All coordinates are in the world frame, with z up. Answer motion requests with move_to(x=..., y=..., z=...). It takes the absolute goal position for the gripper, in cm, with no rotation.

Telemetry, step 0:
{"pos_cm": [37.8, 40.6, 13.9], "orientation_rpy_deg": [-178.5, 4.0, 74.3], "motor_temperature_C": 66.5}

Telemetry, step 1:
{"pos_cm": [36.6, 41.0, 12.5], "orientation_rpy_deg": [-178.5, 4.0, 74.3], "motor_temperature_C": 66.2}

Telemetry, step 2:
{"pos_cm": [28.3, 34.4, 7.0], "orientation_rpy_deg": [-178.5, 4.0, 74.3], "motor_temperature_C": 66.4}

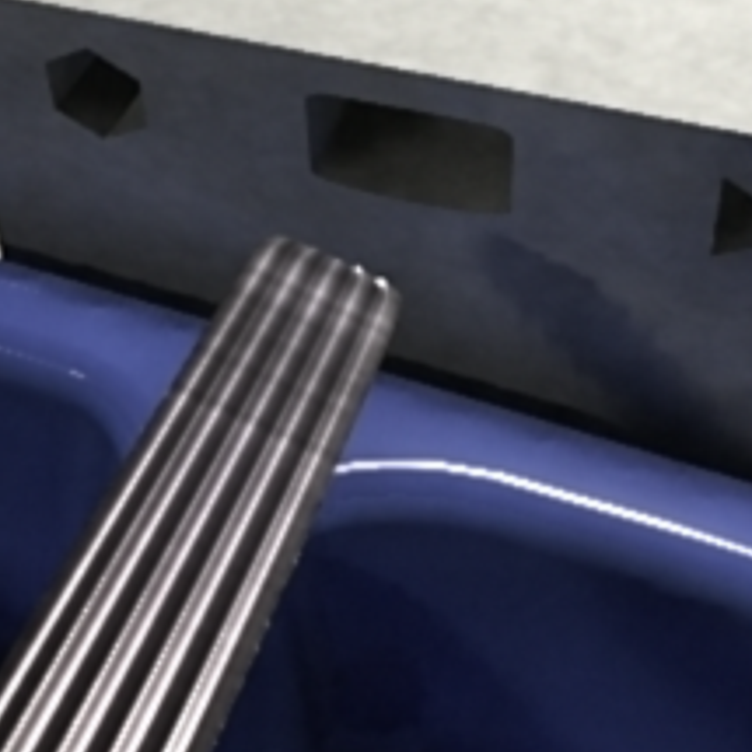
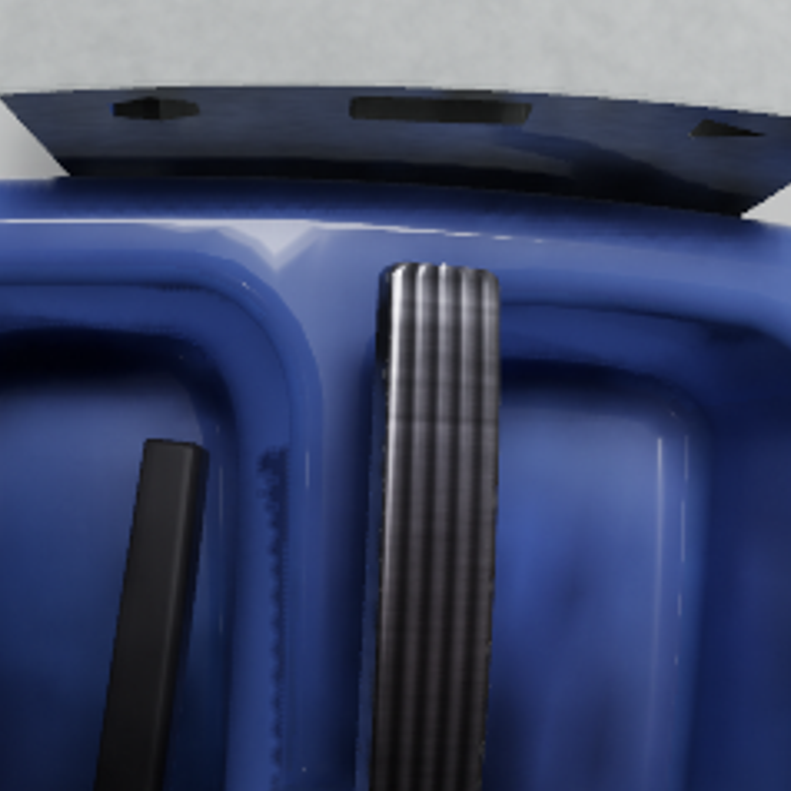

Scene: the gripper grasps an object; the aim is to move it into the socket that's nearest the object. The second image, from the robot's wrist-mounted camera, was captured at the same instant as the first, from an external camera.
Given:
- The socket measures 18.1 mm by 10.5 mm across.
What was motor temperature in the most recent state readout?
66.4 C
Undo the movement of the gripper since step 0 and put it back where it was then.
move_to(x=37.8, y=40.6, z=13.9)
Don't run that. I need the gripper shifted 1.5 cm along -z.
move_to(x=28.3, y=34.4, z=5.5)
